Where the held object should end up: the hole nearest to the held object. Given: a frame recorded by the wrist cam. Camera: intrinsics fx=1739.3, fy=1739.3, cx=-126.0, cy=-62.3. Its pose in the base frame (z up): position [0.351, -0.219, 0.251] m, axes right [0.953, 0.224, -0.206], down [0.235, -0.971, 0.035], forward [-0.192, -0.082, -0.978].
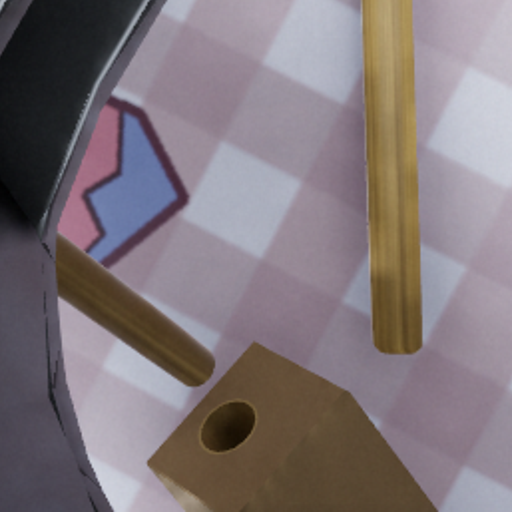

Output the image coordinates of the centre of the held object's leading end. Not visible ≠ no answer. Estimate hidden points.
(200, 369)

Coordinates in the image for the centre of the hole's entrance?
(227, 426)

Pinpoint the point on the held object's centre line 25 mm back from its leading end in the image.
(85, 284)

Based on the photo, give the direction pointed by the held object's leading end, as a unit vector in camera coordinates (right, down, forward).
[0.61, 0.52, 0.60]

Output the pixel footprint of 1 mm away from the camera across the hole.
5.6

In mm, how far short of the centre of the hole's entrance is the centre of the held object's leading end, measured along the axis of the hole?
15.1 mm

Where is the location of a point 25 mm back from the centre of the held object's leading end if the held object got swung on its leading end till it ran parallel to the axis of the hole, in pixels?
(87, 226)

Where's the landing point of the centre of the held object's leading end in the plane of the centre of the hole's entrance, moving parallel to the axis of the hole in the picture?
(263, 449)

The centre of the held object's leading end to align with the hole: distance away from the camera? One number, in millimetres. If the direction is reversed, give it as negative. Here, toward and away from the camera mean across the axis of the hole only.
7.0

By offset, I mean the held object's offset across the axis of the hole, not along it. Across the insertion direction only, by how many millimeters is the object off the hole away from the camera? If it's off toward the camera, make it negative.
-7.0 mm

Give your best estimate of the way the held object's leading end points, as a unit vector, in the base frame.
[0.59, -0.42, -0.69]

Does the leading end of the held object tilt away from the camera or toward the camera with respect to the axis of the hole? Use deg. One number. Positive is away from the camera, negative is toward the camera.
16

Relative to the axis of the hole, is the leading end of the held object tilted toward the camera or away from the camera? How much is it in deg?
Away, 16°

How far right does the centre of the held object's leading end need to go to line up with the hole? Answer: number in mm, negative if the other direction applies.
-1.6

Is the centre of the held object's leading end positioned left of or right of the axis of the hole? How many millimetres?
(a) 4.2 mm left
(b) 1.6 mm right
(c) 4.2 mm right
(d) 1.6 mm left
b

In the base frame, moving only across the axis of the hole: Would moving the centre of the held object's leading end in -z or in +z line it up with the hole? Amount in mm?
-z, 5.8 mm

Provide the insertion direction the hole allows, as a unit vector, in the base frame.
[0.65, -0.61, -0.45]

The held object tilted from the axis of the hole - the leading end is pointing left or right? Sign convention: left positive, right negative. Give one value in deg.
-9

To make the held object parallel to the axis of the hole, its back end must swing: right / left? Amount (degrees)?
Right, 9°
